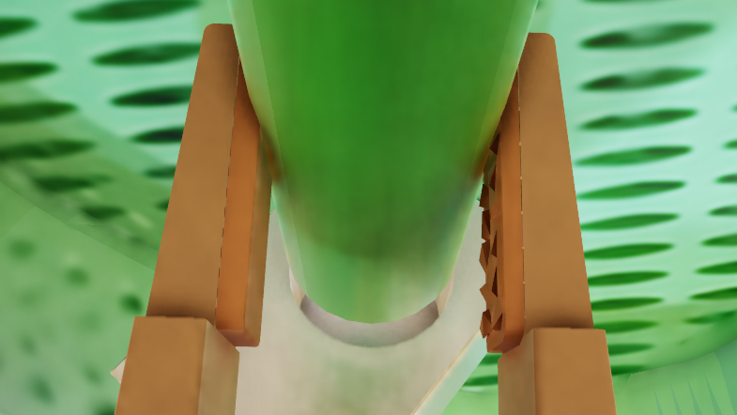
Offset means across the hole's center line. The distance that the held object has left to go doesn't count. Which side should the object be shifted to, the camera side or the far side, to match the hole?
The far side, 3.7 mm.
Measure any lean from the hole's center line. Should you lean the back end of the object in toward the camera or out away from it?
away
